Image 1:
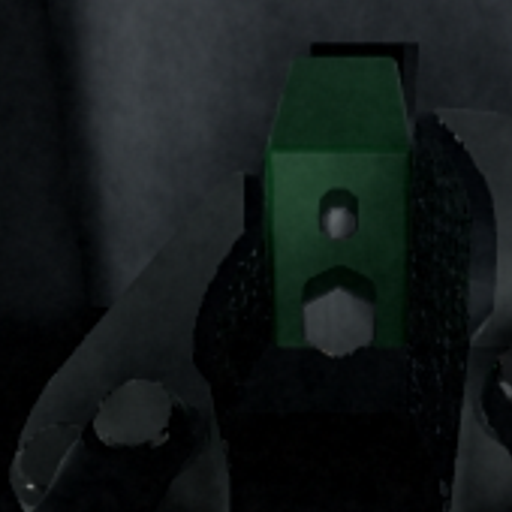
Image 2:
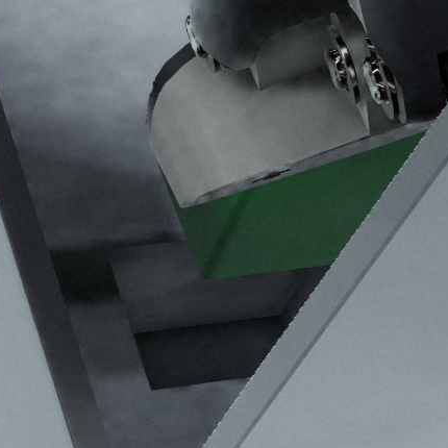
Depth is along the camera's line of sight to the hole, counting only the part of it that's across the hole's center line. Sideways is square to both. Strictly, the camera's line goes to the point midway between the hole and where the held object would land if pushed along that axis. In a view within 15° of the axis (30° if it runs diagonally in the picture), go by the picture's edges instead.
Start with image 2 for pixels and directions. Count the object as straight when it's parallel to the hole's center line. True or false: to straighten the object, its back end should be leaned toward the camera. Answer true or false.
true
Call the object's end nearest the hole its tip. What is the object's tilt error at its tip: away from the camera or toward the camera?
The tip is off by 3° toward the camera.
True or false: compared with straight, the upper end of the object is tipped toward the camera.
False
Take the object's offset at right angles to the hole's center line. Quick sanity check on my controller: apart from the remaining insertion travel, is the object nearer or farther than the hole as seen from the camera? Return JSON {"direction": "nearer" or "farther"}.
{"direction": "farther"}
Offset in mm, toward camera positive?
-5.1 mm
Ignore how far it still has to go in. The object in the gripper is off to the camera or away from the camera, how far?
Away from the camera, 5.1 mm.
